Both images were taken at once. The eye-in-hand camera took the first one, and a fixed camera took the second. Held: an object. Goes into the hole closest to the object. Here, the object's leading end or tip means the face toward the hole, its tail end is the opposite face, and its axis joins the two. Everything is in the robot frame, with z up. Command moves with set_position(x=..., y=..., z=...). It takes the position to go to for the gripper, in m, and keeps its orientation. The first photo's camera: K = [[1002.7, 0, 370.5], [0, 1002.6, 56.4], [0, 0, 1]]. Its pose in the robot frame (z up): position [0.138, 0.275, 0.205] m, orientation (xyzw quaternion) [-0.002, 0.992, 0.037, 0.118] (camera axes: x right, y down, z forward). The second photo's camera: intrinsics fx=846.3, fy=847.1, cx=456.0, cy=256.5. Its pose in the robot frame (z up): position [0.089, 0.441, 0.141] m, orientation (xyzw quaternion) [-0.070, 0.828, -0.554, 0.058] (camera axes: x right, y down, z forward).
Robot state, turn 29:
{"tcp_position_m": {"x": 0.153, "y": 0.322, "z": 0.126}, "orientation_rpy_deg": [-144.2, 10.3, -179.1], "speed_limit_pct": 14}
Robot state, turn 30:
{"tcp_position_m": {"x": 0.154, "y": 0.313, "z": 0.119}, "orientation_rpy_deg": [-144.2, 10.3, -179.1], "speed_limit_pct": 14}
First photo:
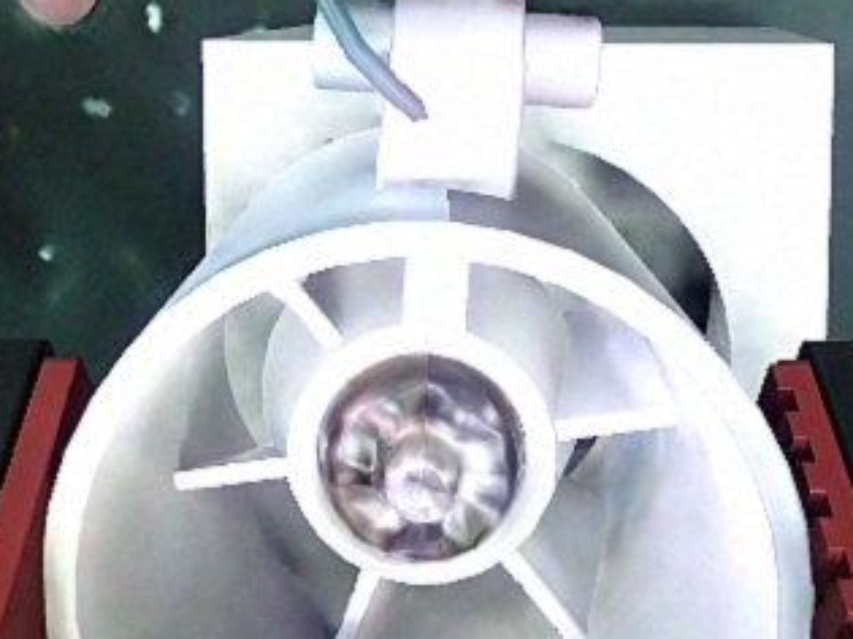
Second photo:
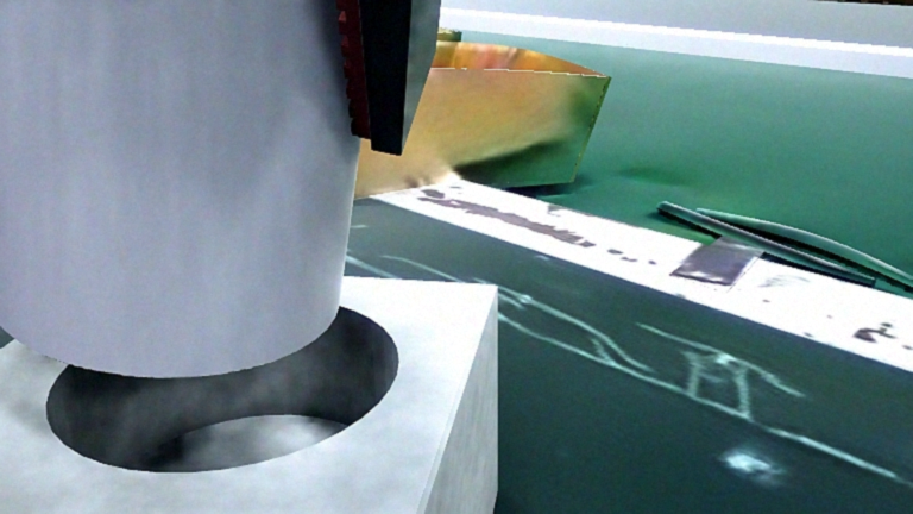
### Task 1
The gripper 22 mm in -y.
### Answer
set_position(x=0.154, y=0.291, z=0.119)
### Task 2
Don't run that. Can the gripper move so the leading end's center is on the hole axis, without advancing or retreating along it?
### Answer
set_position(x=0.144, y=0.317, z=0.119)
